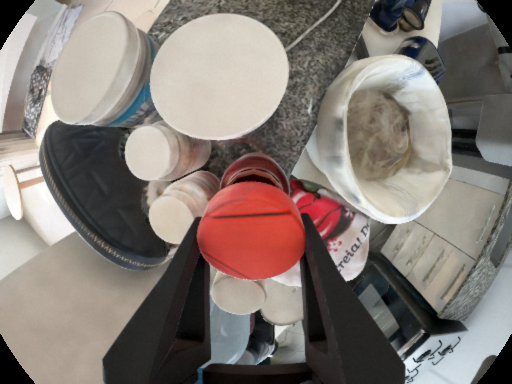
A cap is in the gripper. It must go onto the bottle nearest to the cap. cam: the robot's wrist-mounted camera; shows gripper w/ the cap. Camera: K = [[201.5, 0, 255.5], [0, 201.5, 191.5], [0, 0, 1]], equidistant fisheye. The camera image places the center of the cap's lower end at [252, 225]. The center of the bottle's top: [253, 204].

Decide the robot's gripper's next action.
Tilt the cap's tail end 14 deg towards the camera, pivoting on its leading end. Then push it straight on.
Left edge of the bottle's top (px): [221, 201]
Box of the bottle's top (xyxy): [221, 172, 285, 232]
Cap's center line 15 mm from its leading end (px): [251, 246]
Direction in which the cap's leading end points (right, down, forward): [0.02, -0.47, 0.88]
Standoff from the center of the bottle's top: 0.0322 m
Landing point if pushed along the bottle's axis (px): [253, 204]
